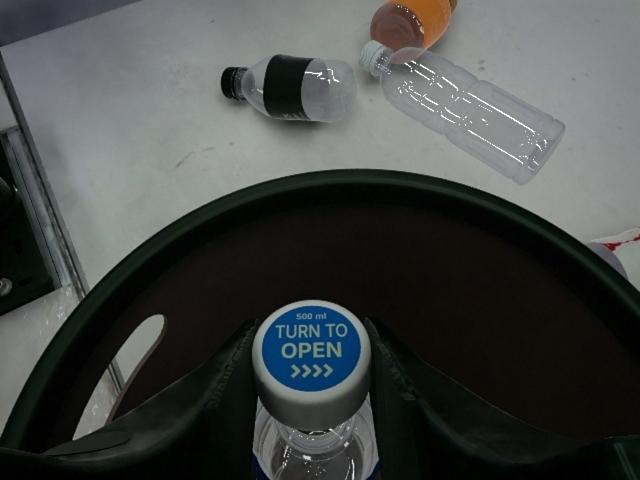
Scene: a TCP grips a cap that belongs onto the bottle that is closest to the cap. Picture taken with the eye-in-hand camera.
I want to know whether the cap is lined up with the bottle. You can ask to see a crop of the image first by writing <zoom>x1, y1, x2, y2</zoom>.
<zoom>190, 280, 390, 480</zoom>
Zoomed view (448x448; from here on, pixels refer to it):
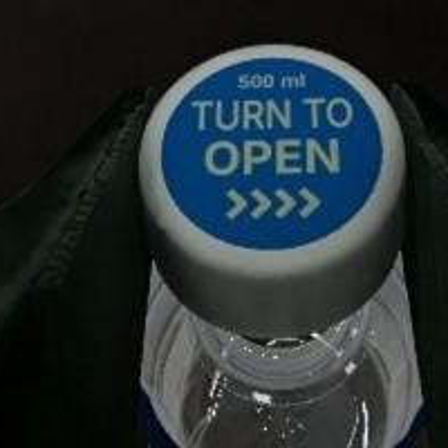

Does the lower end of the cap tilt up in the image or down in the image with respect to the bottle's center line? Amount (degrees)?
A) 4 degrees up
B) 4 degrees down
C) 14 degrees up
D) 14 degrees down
D

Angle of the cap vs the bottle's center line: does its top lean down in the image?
no

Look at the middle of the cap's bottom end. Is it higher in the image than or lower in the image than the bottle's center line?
lower

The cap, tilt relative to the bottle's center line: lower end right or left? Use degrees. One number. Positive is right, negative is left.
+1

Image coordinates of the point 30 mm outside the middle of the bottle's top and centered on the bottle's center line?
[276, 221]

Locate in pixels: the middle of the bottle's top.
[279, 273]

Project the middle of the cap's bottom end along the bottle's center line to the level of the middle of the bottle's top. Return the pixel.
[280, 288]

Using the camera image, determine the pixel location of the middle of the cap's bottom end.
[275, 214]

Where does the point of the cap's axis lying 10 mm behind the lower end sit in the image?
[272, 170]

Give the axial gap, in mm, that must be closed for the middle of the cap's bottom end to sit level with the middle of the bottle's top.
Can't tell exactly from nearly end-on: about 34 to 54 mm. A side view would settle it.

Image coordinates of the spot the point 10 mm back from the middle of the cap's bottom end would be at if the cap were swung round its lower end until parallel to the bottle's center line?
[274, 190]

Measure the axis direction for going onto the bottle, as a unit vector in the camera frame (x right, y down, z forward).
[0.01, 0.50, 0.86]

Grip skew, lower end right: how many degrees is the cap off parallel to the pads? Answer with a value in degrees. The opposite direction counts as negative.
0

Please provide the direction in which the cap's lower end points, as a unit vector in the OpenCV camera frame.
[0.02, 0.69, 0.72]

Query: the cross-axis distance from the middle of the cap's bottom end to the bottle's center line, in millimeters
2.2
